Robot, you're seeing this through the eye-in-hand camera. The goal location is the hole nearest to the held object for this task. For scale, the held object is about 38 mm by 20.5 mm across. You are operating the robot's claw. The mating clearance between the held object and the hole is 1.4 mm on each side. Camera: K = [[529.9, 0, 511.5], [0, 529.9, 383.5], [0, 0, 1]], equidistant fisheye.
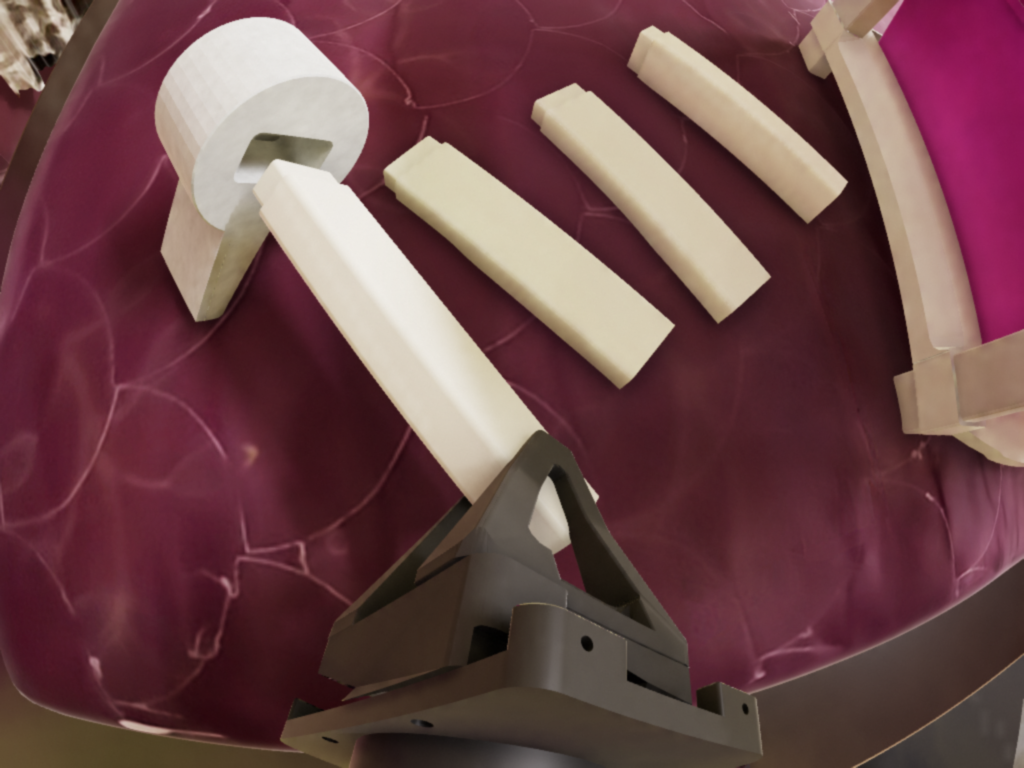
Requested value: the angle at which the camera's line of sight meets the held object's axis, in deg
53
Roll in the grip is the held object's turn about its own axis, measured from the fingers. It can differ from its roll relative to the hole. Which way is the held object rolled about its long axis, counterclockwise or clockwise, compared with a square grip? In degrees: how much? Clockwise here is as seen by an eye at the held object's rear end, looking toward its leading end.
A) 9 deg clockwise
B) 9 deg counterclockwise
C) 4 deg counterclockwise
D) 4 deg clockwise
A
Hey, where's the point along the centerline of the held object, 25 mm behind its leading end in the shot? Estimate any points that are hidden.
[324, 224]
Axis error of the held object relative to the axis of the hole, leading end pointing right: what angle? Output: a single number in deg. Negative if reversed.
0
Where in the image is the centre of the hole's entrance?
[284, 160]
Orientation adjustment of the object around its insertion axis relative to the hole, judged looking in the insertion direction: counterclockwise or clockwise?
counterclockwise
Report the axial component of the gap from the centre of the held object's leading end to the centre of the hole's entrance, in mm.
10.2
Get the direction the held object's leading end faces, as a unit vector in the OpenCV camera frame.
[-0.63, -0.77, 0.10]
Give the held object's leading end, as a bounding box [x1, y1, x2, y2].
[250, 158, 332, 202]
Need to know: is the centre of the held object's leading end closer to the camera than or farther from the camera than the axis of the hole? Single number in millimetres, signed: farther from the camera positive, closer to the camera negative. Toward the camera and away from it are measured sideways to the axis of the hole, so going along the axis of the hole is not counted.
1.8
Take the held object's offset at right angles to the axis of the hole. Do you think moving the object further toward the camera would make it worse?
No
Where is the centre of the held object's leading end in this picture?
[292, 182]
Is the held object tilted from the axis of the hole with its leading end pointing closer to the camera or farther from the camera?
closer
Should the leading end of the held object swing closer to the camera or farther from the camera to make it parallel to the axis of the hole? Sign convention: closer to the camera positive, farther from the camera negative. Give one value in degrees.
-2
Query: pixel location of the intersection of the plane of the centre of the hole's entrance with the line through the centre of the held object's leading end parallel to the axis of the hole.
[281, 166]
